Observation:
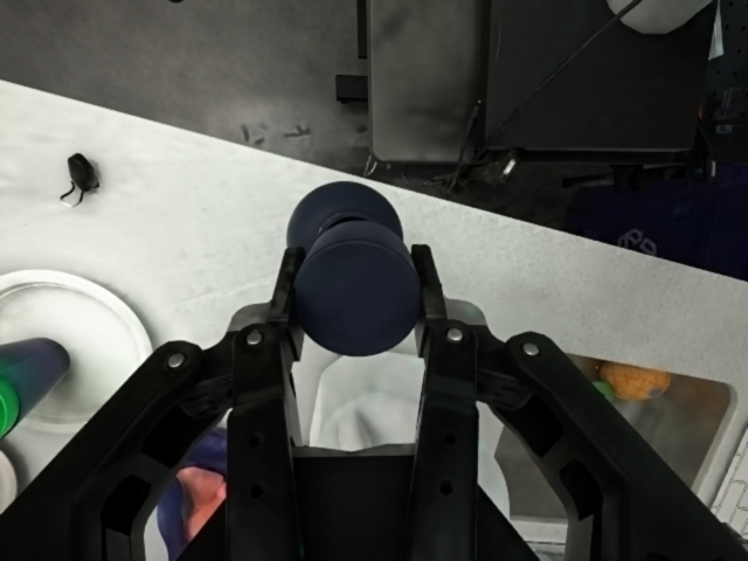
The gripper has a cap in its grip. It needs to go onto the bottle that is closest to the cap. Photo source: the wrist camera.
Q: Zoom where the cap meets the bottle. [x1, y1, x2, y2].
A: [240, 170, 440, 370]
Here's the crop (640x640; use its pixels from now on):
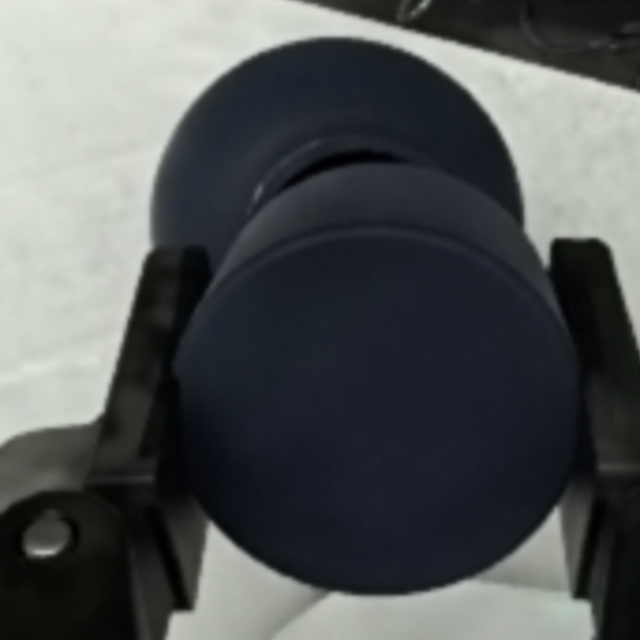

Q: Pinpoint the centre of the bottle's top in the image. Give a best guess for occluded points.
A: (364, 258)

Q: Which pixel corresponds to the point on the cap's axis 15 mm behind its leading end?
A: (381, 375)

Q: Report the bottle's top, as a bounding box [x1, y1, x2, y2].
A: [241, 135, 482, 374]

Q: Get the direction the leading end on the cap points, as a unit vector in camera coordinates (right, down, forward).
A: [-0.01, -0.38, 0.93]

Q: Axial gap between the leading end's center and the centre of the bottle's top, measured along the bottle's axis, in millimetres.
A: Unclear when looking along the axis: probably 21 to 39 mm. A look from the side would help.

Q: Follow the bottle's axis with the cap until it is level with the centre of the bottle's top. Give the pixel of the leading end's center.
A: (362, 291)

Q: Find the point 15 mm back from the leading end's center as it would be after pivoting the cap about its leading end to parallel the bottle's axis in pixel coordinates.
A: (400, 352)

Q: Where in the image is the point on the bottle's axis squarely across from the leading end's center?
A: (387, 287)

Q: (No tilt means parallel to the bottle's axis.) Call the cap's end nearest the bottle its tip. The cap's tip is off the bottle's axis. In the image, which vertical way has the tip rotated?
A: Up

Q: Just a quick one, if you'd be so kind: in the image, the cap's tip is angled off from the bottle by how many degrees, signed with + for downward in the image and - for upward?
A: -10.2°

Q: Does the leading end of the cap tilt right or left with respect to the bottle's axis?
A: Right

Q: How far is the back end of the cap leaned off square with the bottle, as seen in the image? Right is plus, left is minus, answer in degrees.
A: -8.3°

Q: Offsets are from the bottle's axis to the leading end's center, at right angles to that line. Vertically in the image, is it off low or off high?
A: Low

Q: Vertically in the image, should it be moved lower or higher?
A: Higher
